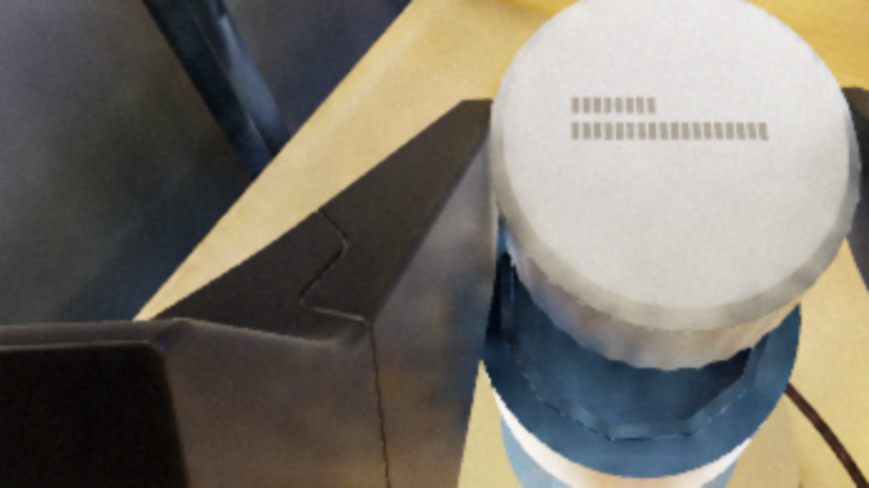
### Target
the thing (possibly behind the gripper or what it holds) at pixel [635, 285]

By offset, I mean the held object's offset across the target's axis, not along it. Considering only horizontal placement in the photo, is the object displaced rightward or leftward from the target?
It's displaced rightward.
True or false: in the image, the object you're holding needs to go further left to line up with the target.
True
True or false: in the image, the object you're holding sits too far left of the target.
False
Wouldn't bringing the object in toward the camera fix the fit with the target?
Yes
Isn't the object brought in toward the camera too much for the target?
No
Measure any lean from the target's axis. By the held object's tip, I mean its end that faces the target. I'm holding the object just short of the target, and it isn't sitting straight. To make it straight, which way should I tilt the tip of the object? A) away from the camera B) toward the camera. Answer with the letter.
B
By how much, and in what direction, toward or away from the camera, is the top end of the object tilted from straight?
4.6° toward the camera
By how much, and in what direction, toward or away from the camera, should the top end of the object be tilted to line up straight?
4.6° away from the camera
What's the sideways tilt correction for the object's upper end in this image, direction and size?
Left, 1.5°
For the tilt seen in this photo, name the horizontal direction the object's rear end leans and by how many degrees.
Right, 1.5°
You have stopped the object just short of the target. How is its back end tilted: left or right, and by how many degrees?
Right, 1.5°
